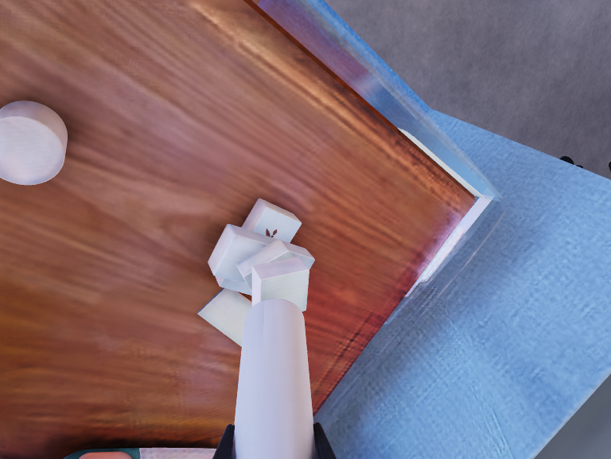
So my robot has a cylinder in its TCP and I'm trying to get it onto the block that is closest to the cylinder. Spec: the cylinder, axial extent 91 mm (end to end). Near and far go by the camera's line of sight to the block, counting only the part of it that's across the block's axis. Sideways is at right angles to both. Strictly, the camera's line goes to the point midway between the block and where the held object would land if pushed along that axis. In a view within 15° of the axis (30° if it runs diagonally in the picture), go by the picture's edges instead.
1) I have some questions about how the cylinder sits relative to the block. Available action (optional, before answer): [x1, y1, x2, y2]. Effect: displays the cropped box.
[130, 189, 400, 459]
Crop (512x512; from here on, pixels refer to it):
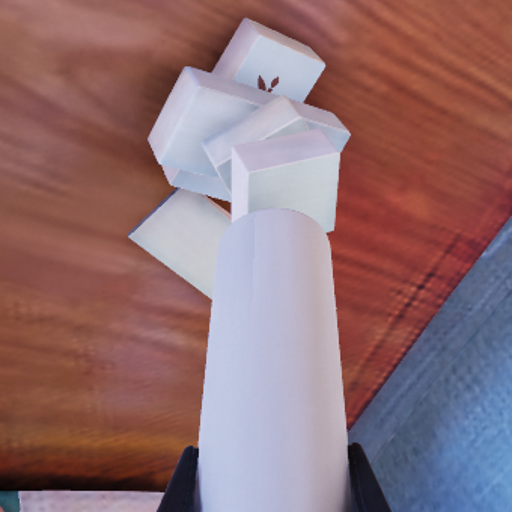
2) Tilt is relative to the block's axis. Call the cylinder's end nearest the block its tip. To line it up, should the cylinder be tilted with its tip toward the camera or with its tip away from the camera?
Tilt it 9° with its tip toward the camera.
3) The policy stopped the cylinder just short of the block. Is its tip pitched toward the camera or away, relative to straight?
Its tip is pitched away from the camera.
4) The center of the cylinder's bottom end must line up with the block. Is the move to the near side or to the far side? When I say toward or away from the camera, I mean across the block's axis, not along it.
far side
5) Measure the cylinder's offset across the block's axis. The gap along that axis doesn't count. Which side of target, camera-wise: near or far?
Near.
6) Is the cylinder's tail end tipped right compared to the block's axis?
no
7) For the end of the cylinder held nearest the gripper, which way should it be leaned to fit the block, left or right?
right
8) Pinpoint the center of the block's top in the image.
[293, 203]
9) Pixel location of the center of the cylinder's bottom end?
[274, 250]
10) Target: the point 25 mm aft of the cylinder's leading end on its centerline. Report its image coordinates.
[275, 322]
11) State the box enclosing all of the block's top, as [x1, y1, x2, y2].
[246, 152, 341, 254]
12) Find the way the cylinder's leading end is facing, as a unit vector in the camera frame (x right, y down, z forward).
[-0.08, -0.49, 0.87]
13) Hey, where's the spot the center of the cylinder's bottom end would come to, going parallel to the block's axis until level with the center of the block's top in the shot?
[249, 207]
